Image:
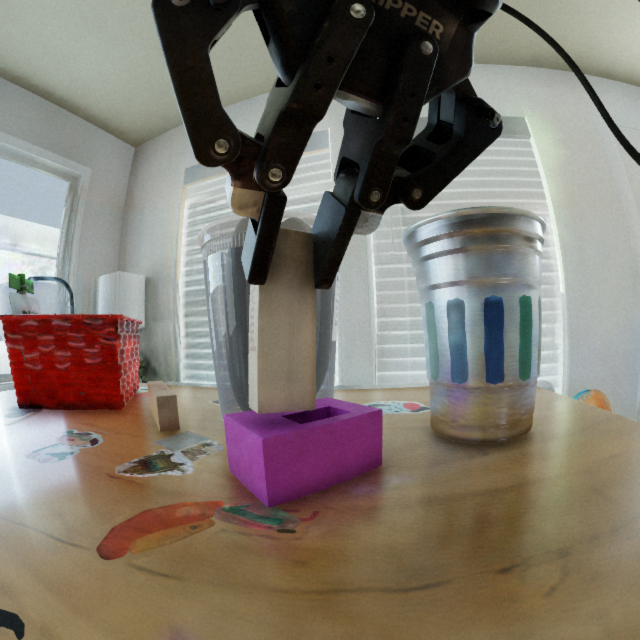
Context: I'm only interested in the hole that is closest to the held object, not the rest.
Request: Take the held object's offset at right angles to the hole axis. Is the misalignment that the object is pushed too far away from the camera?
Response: No
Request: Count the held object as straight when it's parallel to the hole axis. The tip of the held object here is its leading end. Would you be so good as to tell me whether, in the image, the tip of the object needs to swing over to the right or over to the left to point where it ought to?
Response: It needs to swing 2° over to the right.
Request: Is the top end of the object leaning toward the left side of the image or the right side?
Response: Right side
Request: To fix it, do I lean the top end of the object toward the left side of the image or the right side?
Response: Left side
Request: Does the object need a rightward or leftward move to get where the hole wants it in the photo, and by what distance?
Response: Rightward, 14.9 mm
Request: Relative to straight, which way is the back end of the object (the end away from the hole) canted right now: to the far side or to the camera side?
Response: Far side
